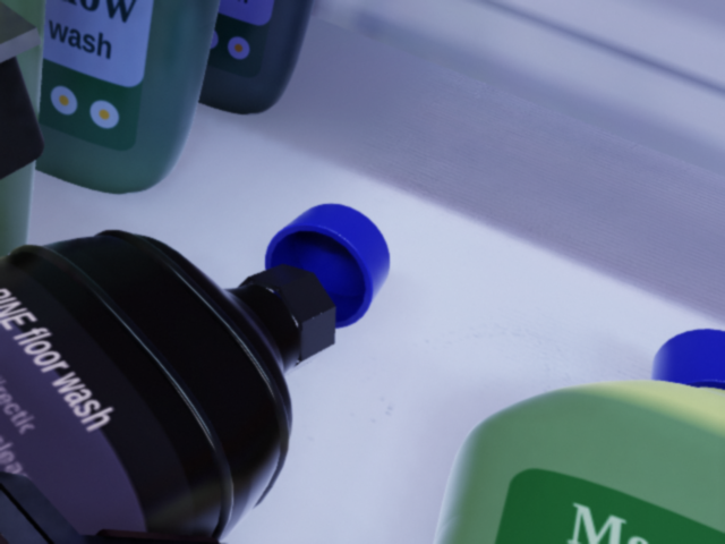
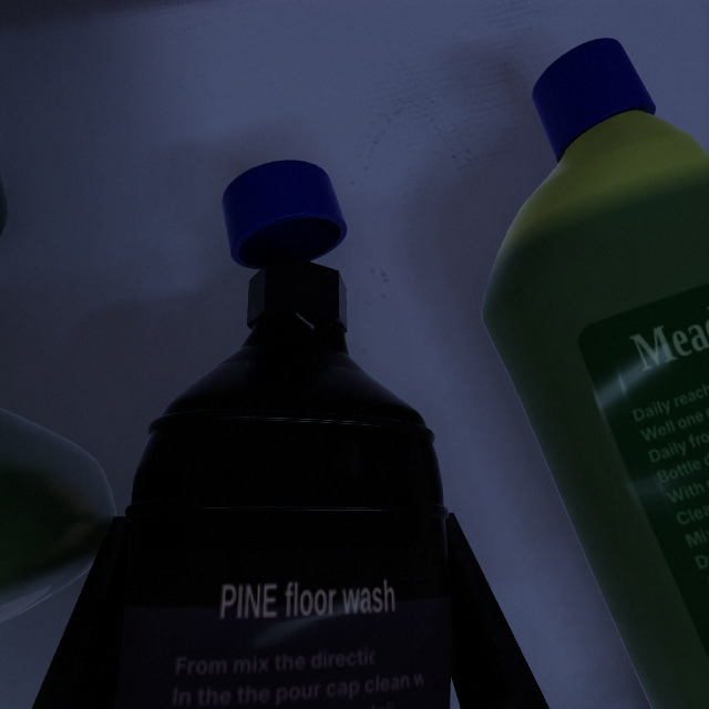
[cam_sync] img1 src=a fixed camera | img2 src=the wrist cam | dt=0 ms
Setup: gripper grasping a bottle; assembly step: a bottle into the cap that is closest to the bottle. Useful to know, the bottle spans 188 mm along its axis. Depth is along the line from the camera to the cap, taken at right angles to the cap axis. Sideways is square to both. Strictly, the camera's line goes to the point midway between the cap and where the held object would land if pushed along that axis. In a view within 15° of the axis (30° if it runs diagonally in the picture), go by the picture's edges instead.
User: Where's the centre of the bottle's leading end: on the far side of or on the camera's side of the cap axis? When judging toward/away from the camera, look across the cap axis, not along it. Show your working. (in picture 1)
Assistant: Picture 1: leading end at (297, 312), cap at (316, 278)
Picture 2: leading end at (298, 284), cap at (290, 244)
Let g be the gap along the axis, d the offset away from picture 1's camera, and s the offset to the right in picture 1
s ≈ 2.4 mm
In picture 1 it looks 10.1 mm out along the axis: 0.64 g + 0.76 d - 0.01 s = 10.1
In picture 2 it looks 11.0 mm out along the axis: 0.91 g + 0.35 d + 0.2 s = 11.0
Solving: g = 9.5 mm, d = 5.3 mm
Answer: far side
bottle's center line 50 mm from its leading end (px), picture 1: (148, 380)
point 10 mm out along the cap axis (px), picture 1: (300, 296)
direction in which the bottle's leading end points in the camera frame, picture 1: [0.59, -0.26, 0.77]
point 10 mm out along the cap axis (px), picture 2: (299, 278)
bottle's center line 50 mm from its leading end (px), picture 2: (294, 462)
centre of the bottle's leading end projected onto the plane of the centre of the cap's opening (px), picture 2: (290, 253)
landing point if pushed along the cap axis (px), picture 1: (313, 294)

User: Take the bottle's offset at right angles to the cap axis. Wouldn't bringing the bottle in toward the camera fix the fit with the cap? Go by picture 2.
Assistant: Yes

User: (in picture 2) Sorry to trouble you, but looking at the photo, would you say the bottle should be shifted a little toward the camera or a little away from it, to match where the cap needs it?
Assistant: toward

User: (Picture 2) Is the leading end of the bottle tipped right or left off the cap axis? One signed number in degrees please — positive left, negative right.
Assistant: -14

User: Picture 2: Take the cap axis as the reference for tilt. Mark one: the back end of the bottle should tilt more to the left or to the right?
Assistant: right
